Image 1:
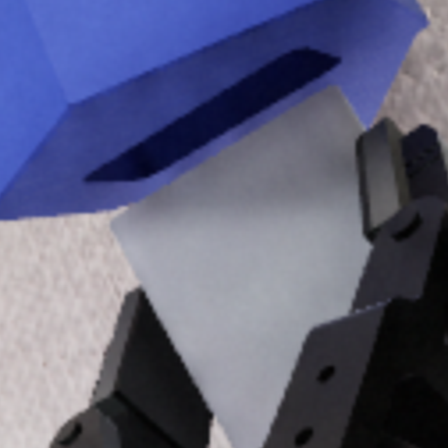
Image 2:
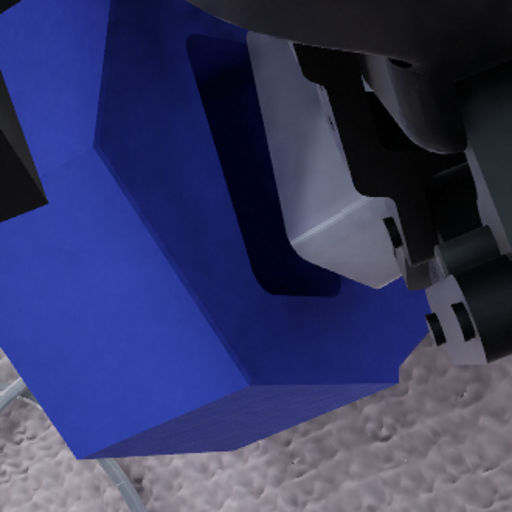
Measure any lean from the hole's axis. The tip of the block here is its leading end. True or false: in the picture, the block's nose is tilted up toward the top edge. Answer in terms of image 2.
False
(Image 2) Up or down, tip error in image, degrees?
Down 5°
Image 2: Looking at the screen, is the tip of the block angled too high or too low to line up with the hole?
Too low
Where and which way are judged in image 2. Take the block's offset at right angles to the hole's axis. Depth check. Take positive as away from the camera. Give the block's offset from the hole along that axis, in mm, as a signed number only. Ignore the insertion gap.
+3
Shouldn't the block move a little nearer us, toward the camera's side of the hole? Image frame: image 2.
Yes
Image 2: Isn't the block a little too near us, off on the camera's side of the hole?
No
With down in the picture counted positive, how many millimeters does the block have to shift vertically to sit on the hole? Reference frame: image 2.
-3 mm
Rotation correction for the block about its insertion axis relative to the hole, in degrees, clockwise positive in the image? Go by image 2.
-16
